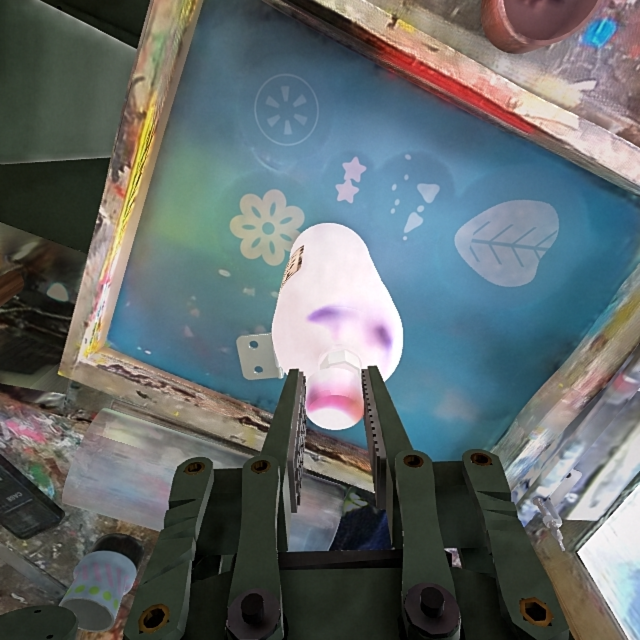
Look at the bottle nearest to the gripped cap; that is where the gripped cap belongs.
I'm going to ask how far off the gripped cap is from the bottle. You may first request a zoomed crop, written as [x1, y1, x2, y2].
[260, 330, 370, 440]
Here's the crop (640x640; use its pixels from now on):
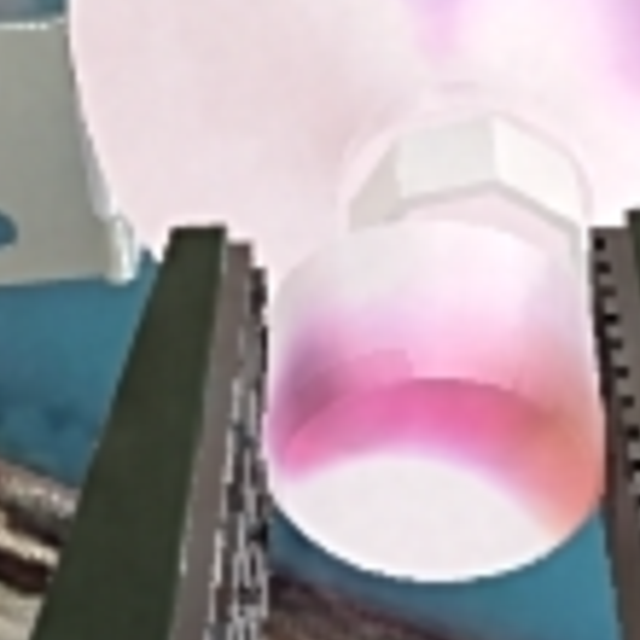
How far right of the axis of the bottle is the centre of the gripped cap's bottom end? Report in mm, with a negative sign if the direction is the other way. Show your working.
Leading end at [429, 337], bottle at [473, 290]
Gap along the axis ≈ 12.3 mm
Pushed straight on, it lands at [426, 261]
Its miss has a component of 44.6 px left
Scale that way ≈ 11.33 px/mm
Offset = 44.6 / 11.33 = 3.9 mm
Answer: -3.9
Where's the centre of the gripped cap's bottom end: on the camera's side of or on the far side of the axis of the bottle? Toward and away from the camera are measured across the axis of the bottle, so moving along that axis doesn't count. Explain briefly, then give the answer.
Leading end at [429, 337], bottle at [473, 290]
Gap along the axis ≈ 12.3 mm
Pushed straight on, it lands at [426, 261]
Its miss has a component of 31.1 px towards the camera
Scale that way ≈ 9.83 px/mm
Offset = 31.1 / 9.83 = 3.2 mm
Answer: Camera's side
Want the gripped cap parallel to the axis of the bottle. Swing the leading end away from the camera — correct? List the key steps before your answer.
Leading end at [429, 337]
10 mm back along its center line: [433, 427]
If it were straight, that would be at [432, 404]
The difference has a component of 24.9 px away from the camera
At about 10.59 px/mm, that's 24.9 / 10.59 = 2.4 mm
Its tail end leans asin(2.4 / 10) = 14° that way, so its leading end points towards the camera
Answer: Yes
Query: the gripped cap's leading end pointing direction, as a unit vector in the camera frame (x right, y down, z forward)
[0.00, -0.59, 0.80]
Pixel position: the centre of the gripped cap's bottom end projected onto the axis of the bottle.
[478, 366]
